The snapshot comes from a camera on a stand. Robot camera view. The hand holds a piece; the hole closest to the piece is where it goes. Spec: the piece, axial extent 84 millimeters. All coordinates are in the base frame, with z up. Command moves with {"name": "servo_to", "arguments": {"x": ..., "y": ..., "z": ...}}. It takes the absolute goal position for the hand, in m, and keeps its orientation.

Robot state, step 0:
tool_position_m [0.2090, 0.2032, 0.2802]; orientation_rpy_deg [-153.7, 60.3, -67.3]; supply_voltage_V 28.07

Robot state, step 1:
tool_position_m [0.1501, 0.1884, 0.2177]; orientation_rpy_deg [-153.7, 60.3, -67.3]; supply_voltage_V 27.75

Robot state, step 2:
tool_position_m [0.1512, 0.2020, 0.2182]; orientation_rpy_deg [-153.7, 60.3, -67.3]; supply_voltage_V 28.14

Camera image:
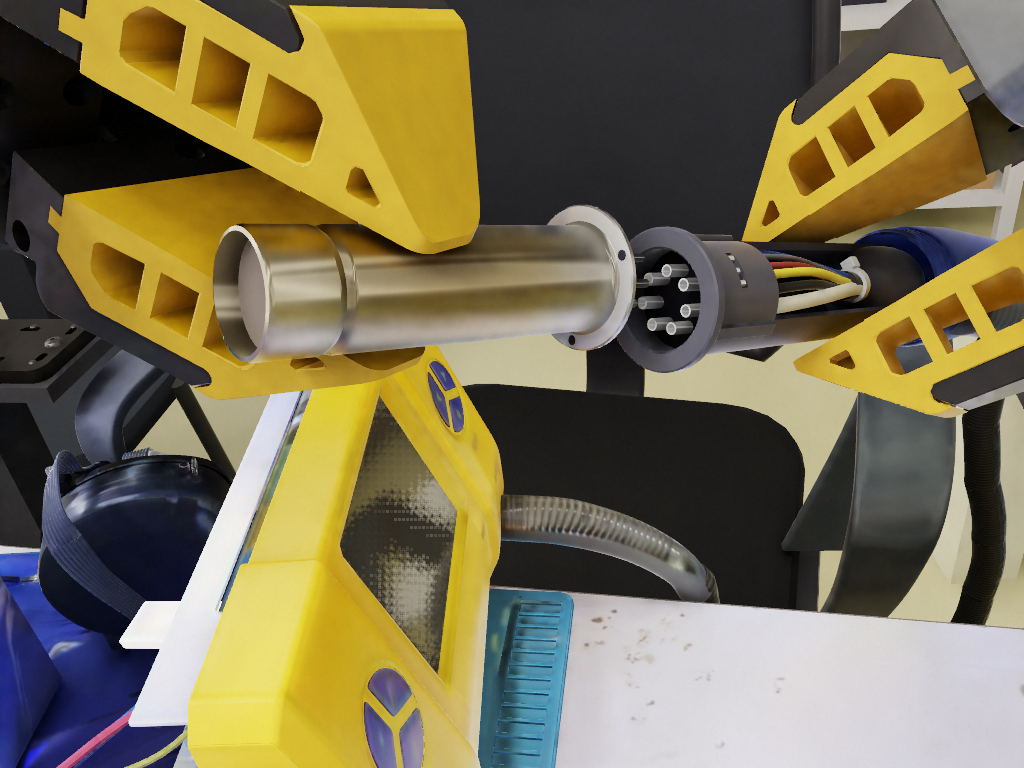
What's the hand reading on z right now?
0.2182

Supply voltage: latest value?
28.14 V

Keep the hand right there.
{"name": "servo_to", "arguments": {"x": 0.1512, "y": 0.2020, "z": 0.2182}}

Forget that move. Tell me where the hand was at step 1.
[0.1501, 0.1884, 0.2177]
